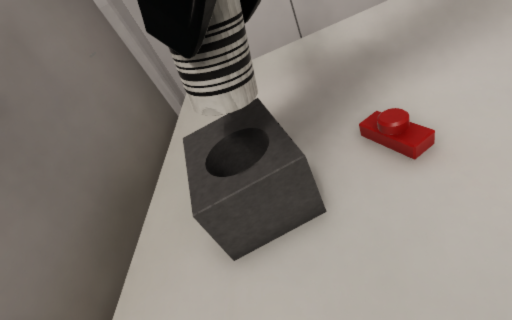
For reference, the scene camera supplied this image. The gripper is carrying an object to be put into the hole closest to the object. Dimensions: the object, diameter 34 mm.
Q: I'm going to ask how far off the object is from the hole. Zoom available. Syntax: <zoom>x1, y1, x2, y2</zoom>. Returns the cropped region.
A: <zoom>140, 0, 390, 250</zoom>
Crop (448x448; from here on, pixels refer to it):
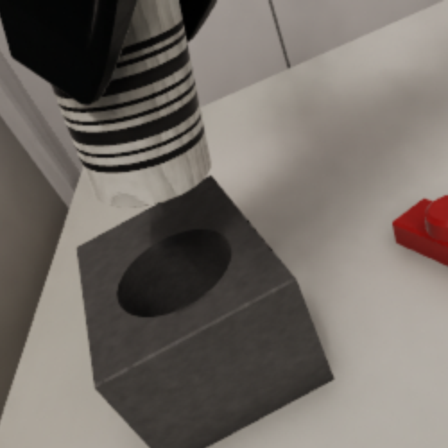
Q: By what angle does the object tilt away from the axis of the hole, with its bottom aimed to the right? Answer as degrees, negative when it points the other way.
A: -11.2
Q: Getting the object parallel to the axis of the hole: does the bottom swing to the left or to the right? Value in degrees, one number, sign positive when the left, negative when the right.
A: -11.2
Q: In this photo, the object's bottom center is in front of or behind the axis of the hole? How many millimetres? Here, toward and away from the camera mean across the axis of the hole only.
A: 5 mm behind
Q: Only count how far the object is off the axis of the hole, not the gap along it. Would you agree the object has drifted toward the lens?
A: No
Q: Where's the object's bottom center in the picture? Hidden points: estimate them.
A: [151, 175]
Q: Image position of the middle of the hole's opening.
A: [172, 269]
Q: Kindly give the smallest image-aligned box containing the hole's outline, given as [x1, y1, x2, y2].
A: [117, 229, 231, 317]
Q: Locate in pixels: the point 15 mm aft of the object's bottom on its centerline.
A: [136, 123]
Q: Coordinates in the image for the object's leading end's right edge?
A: [207, 156]
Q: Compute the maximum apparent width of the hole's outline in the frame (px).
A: 126
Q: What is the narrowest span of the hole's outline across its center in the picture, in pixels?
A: 70
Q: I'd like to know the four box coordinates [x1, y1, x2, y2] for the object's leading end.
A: [93, 147, 211, 208]
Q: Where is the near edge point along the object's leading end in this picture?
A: [167, 201]
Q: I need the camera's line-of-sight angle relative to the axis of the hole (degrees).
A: 56.5
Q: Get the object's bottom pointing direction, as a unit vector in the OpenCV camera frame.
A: [0.19, 0.75, 0.63]
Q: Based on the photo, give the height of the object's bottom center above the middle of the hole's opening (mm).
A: 28
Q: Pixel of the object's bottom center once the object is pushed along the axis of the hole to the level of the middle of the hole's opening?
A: [191, 248]
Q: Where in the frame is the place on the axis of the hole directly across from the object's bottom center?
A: [129, 196]
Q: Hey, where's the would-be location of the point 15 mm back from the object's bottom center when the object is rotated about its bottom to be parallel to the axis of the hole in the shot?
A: [125, 127]
